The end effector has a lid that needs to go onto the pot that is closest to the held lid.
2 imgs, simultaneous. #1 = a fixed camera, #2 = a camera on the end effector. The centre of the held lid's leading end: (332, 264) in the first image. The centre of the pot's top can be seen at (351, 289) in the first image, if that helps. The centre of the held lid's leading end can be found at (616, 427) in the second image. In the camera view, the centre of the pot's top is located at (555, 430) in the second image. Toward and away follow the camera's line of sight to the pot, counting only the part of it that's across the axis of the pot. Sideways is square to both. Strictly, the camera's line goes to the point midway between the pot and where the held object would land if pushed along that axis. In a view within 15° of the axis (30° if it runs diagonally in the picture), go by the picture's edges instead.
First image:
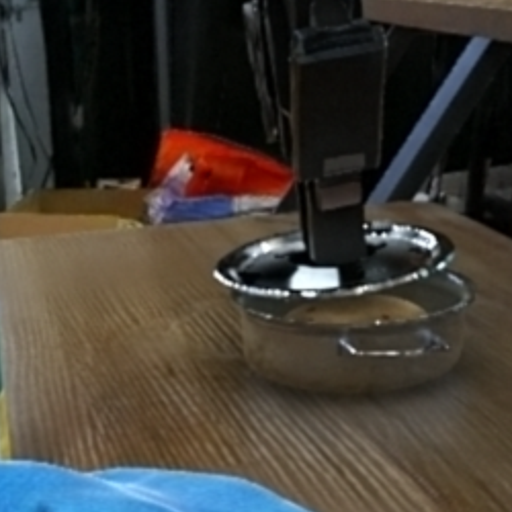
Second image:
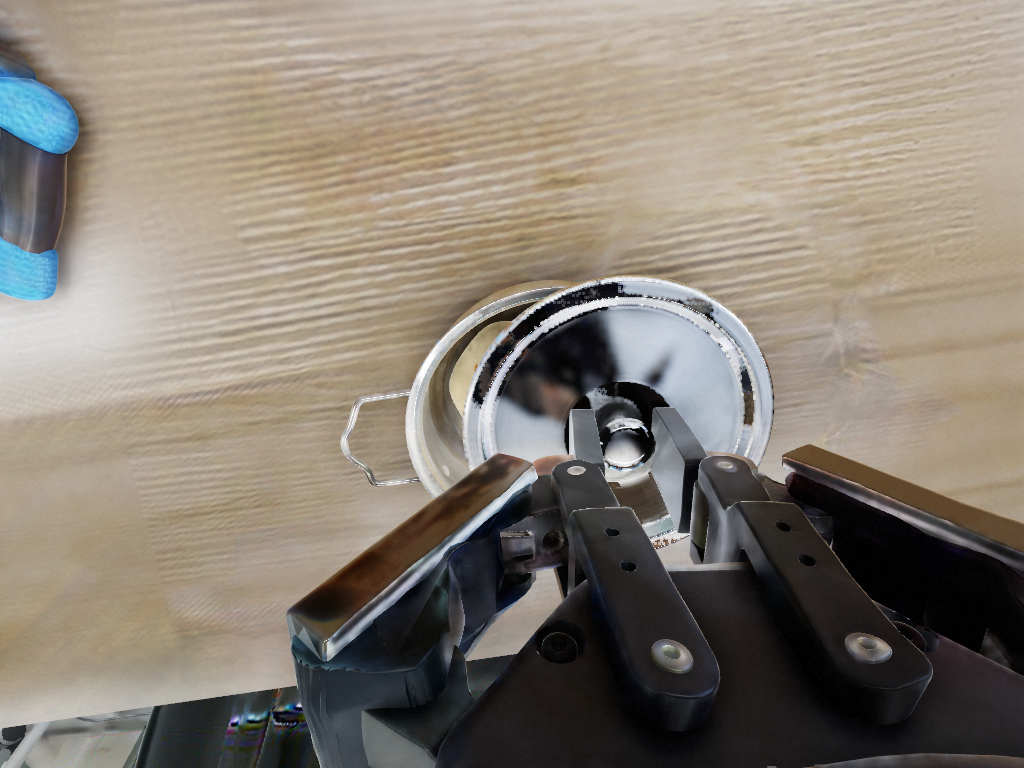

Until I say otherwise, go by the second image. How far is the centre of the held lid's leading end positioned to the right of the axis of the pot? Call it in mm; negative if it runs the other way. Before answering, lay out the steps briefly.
Leading end at (616, 427), pot at (555, 430)
Gap along the axis ≈ 6.1 mm
Pushed straight on, it lands at (612, 417)
Its miss has a component of 57.8 px right
Scale that way ≈ 3.03 px/mm
Offset = 57.8 / 3.03 = 19.1 mm
Answer: 19.1
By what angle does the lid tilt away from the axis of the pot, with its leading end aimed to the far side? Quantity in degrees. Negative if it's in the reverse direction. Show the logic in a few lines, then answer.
If it were straight, the lid would be seen about 34° from end-on
It's seen about 29° from end-on
Its rear end leans 34 - 29 = 5° to the near side, so its leading end points to the far side
Answer: 5
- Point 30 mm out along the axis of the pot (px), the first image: (352, 215)
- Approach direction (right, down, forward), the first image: [0.07, 0.92, 0.39]
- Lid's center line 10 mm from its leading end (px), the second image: (623, 442)
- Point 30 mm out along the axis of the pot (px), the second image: (570, 486)
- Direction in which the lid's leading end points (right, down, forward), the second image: [-0.03, -0.37, 0.93]
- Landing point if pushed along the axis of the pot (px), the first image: (332, 278)
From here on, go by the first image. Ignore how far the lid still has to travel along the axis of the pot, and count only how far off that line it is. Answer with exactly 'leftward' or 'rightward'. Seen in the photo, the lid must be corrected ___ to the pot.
rightward
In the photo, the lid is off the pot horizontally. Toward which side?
The left side
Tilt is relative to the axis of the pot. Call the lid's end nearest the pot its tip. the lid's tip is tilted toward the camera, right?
no
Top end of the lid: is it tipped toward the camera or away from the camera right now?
toward
